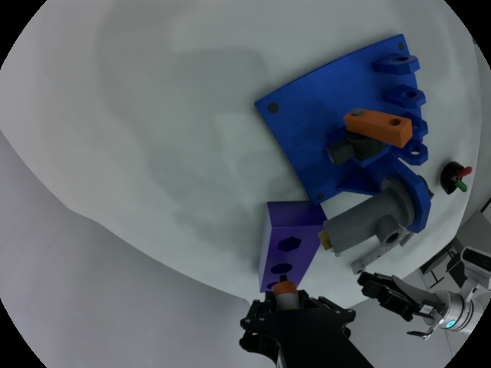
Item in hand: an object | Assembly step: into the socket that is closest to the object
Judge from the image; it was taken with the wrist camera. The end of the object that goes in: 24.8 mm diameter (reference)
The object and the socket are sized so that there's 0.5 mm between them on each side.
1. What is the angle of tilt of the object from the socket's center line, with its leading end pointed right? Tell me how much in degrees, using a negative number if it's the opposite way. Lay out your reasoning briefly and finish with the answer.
Leading end at (283, 276)
30 mm back along its center line: (285, 299)
If it were straight, that would be at (287, 300)
The difference has a component of 1.7 px left
At about 0.97 px/mm, that's 1.7 / 0.97 = 1.8 mm
Its back end leans asin(1.8 / 30) = 3° that way, so its leading end points right
Answer: 3
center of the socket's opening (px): (281, 269)
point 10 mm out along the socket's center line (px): (282, 276)
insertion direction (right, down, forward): [-0.03, -0.57, 0.82]
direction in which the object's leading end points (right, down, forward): [0.03, -0.54, 0.84]
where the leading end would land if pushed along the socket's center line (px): (281, 269)
